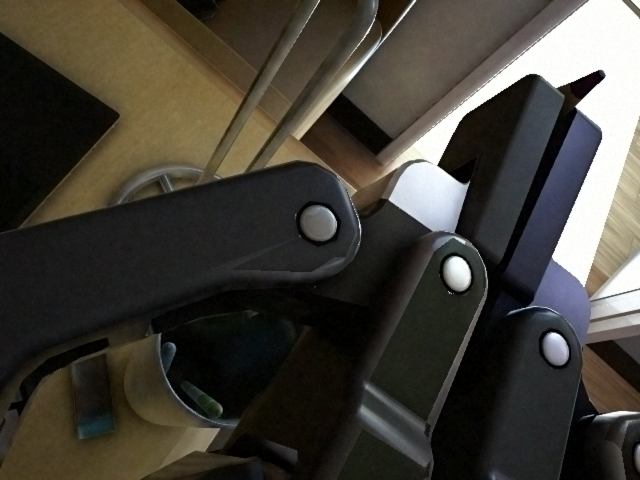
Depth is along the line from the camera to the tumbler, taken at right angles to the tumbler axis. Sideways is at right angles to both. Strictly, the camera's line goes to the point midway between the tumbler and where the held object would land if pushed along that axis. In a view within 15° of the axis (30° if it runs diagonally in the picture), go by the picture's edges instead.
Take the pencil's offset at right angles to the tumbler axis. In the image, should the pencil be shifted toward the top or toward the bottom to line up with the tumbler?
Toward the bottom
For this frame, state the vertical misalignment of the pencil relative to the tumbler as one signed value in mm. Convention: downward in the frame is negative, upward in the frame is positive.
+11.1 mm
